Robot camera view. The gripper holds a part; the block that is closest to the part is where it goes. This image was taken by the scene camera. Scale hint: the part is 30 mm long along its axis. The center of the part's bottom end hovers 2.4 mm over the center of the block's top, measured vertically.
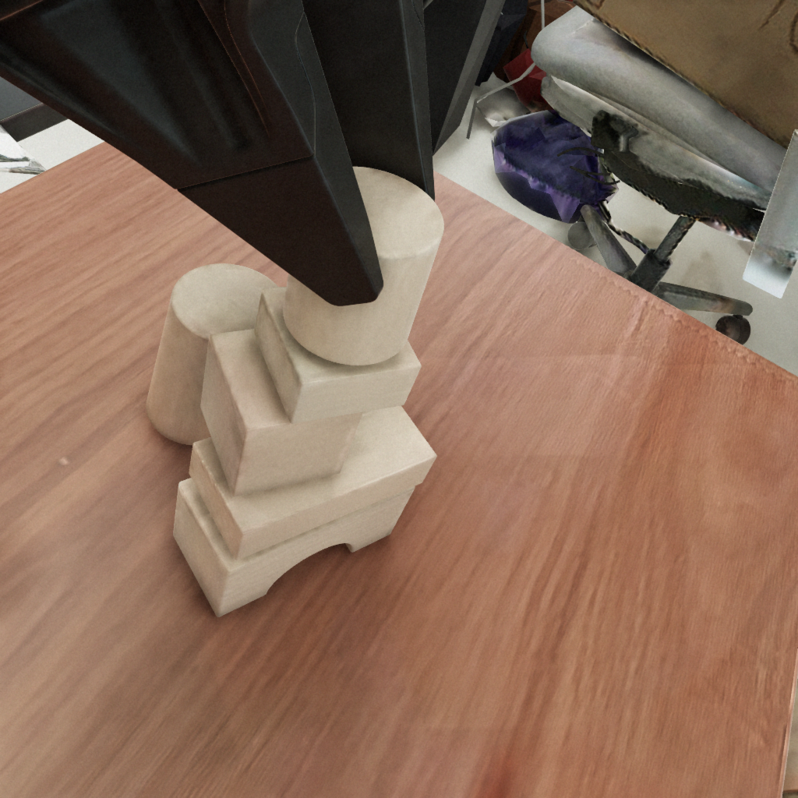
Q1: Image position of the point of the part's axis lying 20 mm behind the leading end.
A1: (364, 249)

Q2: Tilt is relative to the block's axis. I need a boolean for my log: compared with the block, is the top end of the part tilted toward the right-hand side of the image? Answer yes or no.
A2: no

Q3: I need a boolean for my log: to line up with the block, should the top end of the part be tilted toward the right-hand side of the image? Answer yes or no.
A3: yes

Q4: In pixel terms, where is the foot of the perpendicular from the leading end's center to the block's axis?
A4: (344, 319)

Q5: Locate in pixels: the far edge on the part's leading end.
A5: (359, 279)

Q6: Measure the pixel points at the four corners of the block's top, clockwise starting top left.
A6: (260, 286), (376, 277), (423, 366), (301, 383)

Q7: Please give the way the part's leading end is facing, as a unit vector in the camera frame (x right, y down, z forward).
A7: [-0.23, 0.64, 0.73]

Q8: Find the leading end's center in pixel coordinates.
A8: (346, 319)

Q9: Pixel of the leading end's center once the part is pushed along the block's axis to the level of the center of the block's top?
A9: (344, 326)

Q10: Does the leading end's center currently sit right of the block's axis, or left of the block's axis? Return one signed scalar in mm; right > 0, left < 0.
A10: 0.6

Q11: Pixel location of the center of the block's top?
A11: (341, 326)

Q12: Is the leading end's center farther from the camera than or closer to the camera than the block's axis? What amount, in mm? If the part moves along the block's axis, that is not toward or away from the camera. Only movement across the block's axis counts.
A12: 0.3 mm farther

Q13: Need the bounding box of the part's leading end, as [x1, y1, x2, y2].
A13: [282, 276, 408, 366]
